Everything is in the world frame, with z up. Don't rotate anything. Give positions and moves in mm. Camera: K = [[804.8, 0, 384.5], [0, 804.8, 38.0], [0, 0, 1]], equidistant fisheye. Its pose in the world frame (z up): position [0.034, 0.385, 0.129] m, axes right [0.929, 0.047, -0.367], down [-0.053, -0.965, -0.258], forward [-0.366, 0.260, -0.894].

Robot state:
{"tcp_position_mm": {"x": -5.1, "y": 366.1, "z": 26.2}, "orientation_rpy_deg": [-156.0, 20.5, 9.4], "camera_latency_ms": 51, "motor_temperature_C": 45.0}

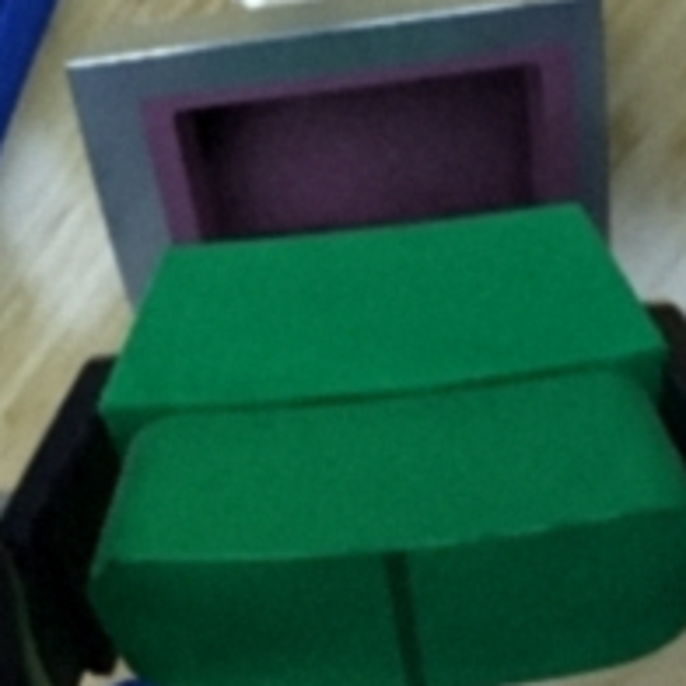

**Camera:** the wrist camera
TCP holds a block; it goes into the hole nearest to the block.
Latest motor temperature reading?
45.0 C
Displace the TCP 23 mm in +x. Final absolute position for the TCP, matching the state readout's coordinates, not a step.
{"x": 17.9, "y": 366.1, "z": 26.2}
